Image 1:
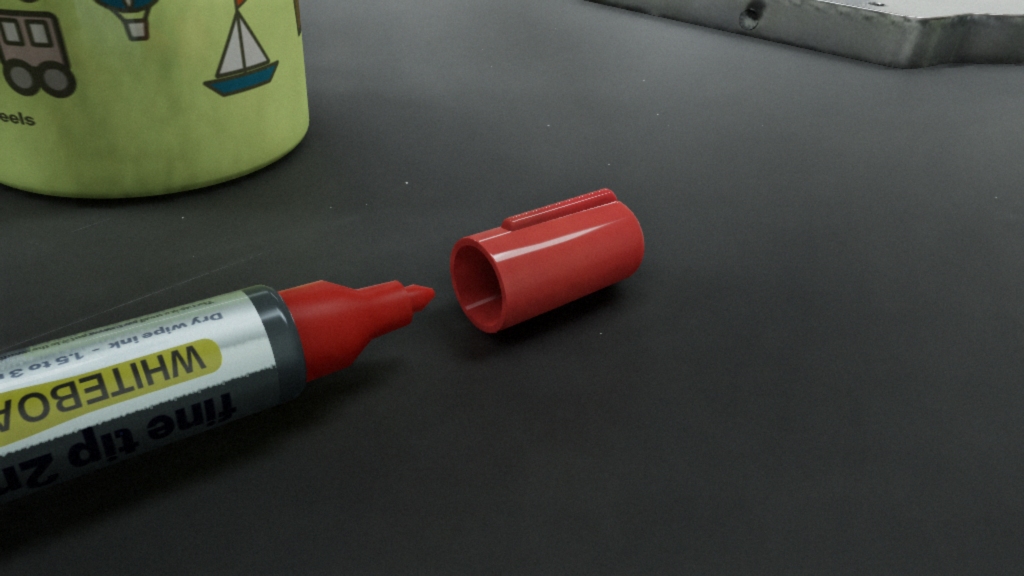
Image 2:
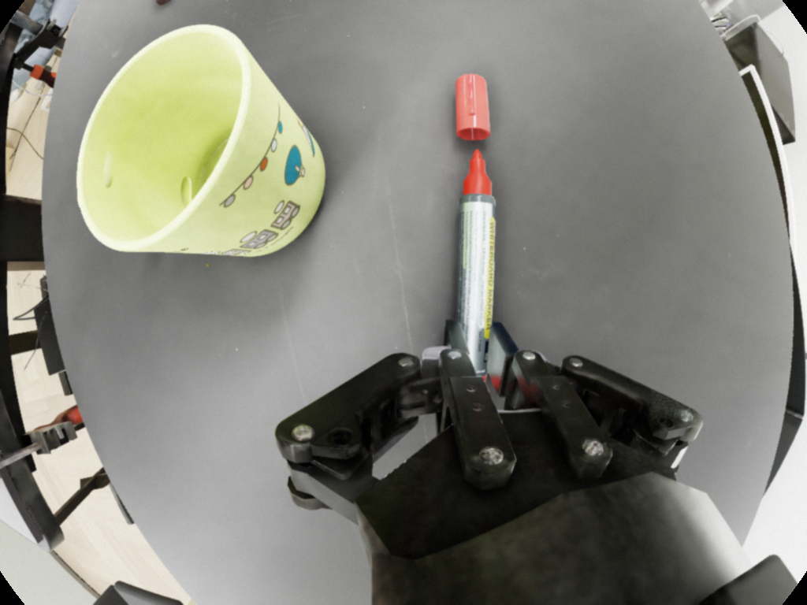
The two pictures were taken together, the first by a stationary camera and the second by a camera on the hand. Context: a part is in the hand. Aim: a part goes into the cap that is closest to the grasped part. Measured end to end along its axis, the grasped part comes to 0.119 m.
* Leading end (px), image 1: [434, 292]
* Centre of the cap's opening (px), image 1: [476, 286]
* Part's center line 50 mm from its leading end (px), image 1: [112, 393]
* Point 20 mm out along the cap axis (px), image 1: [376, 321]
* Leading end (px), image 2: [477, 149]
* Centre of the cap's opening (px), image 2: [473, 134]
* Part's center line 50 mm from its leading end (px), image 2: [476, 244]
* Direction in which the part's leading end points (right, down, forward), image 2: [0.03, -1.00, -0.07]
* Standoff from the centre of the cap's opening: 10 mm
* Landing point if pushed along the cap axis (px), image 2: [476, 132]
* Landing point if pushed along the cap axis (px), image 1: [481, 276]

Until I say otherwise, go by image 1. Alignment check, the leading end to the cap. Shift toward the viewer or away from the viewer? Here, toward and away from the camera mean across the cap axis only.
Away

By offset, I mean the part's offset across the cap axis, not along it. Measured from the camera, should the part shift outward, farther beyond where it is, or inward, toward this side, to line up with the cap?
Outward

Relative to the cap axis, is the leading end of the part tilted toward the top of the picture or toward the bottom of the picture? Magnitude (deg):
Down, 1.4°
